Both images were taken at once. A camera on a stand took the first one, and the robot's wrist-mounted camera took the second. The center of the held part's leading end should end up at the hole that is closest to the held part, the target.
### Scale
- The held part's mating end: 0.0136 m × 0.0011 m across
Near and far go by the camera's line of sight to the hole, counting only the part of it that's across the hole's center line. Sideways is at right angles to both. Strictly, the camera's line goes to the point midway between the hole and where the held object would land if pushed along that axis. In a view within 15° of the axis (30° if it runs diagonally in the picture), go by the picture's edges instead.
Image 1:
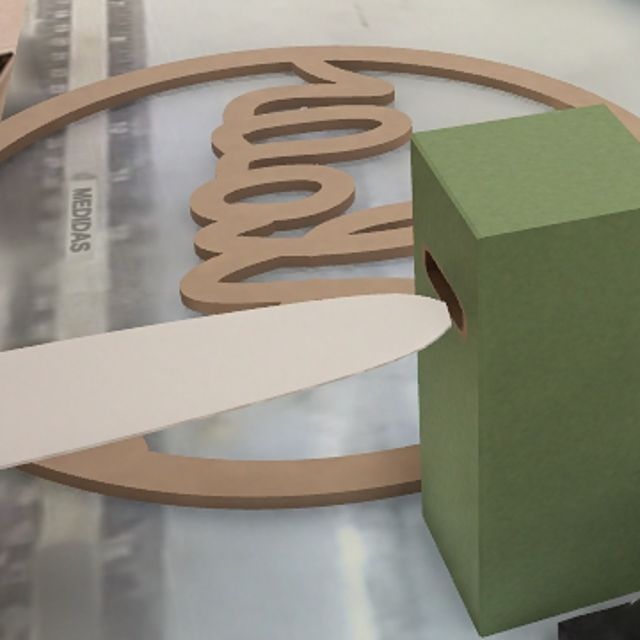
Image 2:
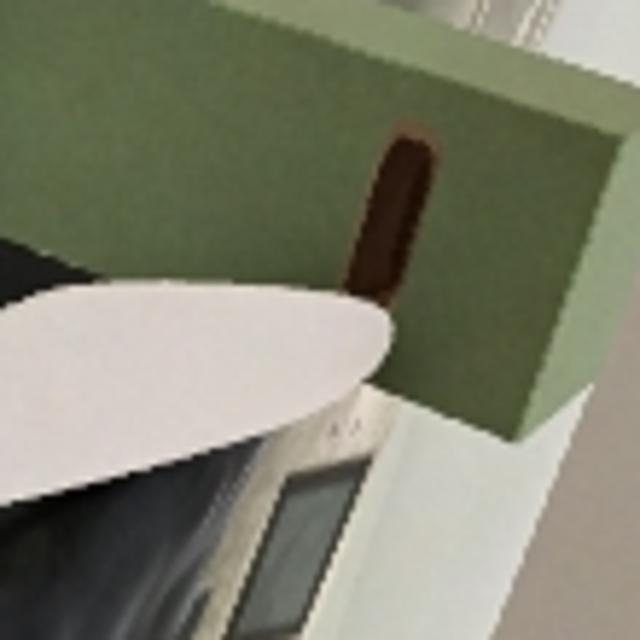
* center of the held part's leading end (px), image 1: (448, 314)
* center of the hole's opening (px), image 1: (443, 289)
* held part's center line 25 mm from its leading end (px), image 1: (267, 352)
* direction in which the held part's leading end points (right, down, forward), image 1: [0.95, -0.20, 0.25]
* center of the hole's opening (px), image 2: (388, 228)
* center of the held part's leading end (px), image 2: (378, 354)
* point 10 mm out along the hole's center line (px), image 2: (351, 244)
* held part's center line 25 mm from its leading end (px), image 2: (263, 370)
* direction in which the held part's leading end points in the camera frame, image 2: [0.55, -0.07, 0.83]
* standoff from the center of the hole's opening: 2.9 mm
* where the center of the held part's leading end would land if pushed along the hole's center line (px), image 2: (388, 349)
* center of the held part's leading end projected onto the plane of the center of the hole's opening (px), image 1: (468, 310)
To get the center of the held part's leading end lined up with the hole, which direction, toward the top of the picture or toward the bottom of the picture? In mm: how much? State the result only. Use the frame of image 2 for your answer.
10.4 mm up
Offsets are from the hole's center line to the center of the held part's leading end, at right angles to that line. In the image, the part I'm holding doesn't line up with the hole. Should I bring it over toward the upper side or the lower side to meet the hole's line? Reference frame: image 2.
upper
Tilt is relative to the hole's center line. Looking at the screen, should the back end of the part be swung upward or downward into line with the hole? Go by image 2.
downward
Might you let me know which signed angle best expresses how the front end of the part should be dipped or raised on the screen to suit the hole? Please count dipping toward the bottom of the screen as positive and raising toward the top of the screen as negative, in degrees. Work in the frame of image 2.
-9°
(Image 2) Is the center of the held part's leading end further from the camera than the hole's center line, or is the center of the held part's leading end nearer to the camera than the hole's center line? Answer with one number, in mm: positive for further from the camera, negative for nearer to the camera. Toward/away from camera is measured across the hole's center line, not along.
5.5
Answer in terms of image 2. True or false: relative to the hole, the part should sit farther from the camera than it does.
False
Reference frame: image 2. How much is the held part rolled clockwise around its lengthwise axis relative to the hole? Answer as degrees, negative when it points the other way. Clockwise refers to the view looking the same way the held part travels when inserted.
13
